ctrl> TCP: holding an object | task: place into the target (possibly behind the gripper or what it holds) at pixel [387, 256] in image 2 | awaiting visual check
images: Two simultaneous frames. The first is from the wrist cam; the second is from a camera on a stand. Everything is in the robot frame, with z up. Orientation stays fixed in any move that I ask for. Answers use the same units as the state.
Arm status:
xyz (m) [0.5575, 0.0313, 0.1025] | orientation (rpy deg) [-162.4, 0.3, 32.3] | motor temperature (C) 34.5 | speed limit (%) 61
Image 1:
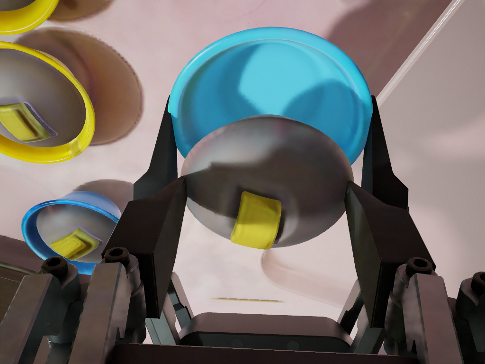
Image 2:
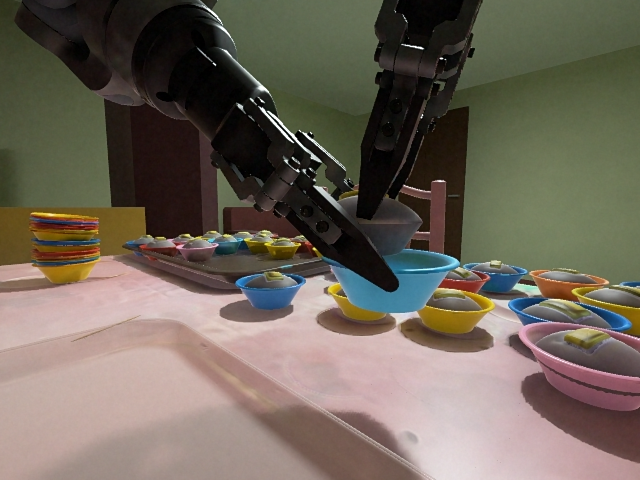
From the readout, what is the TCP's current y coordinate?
0.0313
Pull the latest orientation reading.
[-162.4, 0.3, 32.3]
